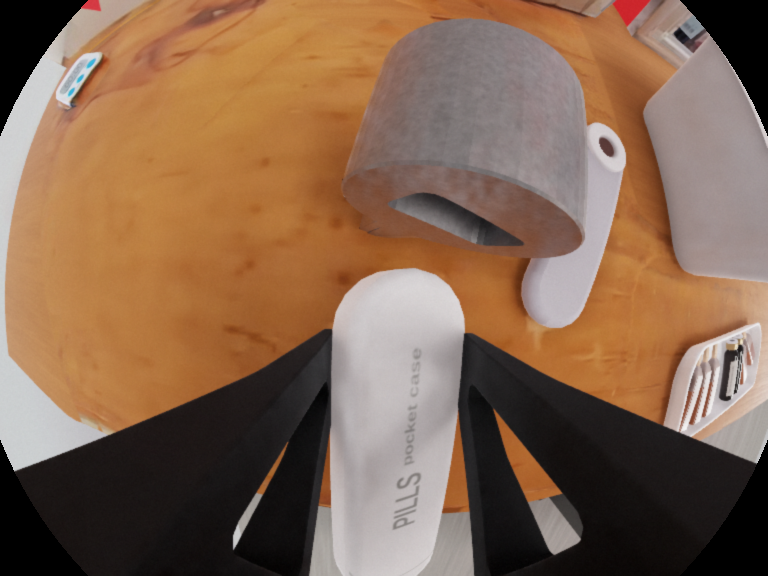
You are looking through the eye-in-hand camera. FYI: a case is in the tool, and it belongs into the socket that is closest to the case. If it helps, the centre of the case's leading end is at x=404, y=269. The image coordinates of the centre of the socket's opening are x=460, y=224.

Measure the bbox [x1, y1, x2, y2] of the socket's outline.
[381, 189, 530, 246]

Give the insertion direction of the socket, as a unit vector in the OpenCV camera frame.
[0.24, -0.97, 0.00]

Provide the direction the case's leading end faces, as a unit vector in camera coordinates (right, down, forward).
[0.05, -1.00, 0.05]

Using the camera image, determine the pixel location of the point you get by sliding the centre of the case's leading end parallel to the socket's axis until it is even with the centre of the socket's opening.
x=417, y=216

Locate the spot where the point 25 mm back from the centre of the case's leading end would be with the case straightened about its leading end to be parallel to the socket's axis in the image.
x=382, y=358

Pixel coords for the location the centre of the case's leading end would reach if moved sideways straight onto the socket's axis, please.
x=448, y=279

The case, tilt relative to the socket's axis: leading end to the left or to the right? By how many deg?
left, 11°

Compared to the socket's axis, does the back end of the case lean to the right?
yes

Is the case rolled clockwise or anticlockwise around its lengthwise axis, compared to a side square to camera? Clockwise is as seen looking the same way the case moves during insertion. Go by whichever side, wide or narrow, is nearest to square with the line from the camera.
clockwise

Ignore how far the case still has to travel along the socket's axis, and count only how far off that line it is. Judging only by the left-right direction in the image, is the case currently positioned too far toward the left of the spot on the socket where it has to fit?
Yes

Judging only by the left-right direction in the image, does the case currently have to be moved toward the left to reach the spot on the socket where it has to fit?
No

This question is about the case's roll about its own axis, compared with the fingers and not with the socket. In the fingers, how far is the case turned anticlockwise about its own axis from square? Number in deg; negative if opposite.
-29

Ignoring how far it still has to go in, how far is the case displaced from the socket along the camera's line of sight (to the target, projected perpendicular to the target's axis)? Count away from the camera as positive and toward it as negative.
+2.2 mm

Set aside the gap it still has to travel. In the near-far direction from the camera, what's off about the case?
It's too far from the camera.
